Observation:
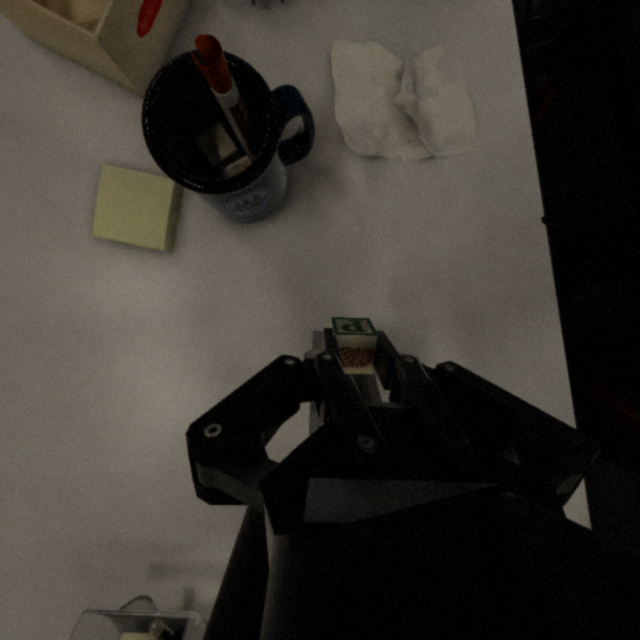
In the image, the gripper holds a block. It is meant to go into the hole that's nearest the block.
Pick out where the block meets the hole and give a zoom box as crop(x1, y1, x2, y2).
crop(290, 290, 410, 410)
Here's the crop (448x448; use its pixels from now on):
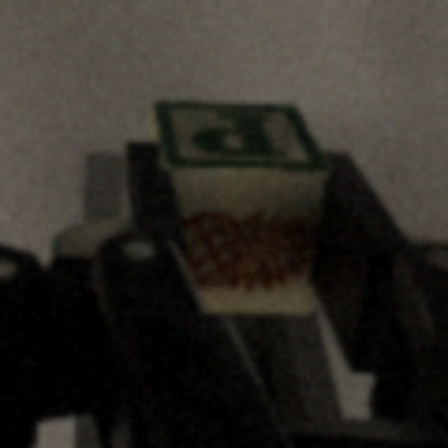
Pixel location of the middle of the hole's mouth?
(211, 352)
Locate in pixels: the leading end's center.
(220, 271)
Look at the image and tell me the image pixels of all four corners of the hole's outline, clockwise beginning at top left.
(128, 294), (280, 299), (308, 420), (131, 414)
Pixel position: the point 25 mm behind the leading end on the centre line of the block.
(233, 155)
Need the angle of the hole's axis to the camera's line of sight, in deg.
46°
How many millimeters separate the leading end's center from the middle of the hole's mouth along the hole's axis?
20.9 mm
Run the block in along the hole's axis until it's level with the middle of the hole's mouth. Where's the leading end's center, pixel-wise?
(209, 349)
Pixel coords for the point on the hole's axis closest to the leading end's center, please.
(222, 274)
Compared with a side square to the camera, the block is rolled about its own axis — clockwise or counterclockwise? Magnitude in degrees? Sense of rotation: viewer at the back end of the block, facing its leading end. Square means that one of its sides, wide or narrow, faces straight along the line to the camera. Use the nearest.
Counterclockwise, 11°
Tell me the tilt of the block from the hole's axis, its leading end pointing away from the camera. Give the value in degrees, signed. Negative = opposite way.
-8
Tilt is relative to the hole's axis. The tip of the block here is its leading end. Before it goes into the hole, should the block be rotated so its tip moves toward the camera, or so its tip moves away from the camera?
It should be rotated so its tip moves away from the camera.
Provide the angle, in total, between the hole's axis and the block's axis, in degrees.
8°
